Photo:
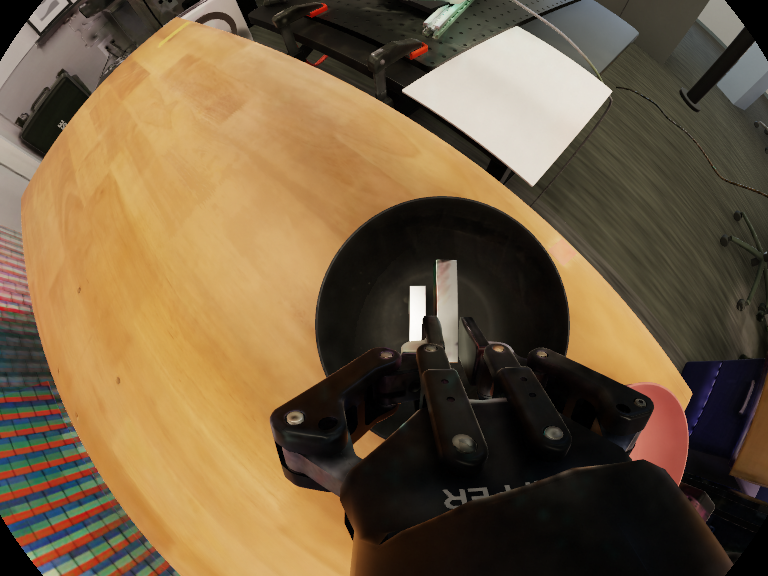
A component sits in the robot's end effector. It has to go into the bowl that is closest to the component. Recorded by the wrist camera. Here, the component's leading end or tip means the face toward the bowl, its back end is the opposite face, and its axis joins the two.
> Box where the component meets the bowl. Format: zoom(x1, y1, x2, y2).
zoom(230, 100, 650, 520)
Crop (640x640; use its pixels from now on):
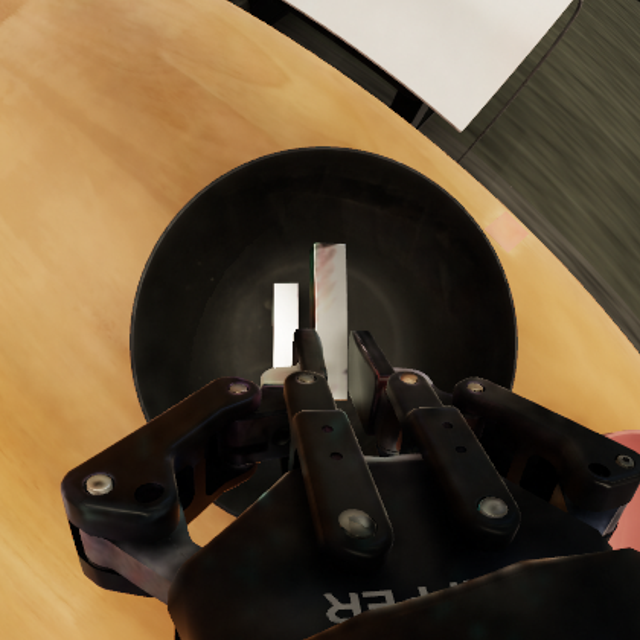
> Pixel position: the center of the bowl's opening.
[336, 336]
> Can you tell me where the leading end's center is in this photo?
[325, 323]
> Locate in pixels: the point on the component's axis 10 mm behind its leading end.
[330, 320]
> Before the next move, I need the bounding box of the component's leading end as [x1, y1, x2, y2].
[309, 249, 341, 398]
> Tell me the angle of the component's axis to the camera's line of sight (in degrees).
11.7°
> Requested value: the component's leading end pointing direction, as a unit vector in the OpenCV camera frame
[0.02, 0.18, 0.98]
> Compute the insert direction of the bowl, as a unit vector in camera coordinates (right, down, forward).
[0.05, 0.19, 0.98]
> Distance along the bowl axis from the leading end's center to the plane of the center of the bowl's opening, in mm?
Hard to tell from nearly end-on: roughly 2 to 22 mm. A side view would help.
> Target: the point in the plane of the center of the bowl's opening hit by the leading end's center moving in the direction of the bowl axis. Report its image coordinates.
[322, 325]
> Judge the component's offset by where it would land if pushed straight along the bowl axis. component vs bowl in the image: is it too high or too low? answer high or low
high
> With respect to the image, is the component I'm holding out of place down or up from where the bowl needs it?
up
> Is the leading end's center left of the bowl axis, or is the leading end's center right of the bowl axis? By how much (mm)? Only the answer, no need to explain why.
left, 5.8 mm
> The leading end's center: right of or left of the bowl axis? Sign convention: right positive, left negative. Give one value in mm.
-5.8
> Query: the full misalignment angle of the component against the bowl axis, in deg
2.1°
